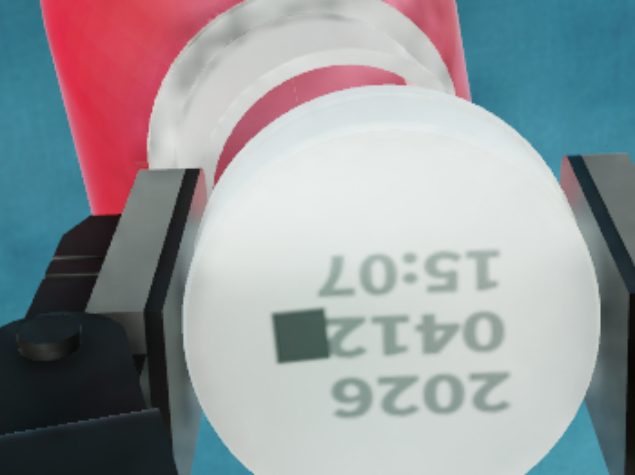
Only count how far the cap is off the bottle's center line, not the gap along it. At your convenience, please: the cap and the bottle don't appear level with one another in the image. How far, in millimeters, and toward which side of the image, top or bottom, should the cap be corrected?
Toward the top, 2 mm
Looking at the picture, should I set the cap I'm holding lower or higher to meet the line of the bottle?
higher
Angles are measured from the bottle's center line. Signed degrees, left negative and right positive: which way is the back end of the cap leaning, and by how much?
-14°
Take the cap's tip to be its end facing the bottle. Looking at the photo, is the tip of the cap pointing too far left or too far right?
It's pointing too far right.
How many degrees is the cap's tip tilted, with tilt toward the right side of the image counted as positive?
14°
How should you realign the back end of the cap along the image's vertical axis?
Tilt it down
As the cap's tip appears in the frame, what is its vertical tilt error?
Tip tilted down
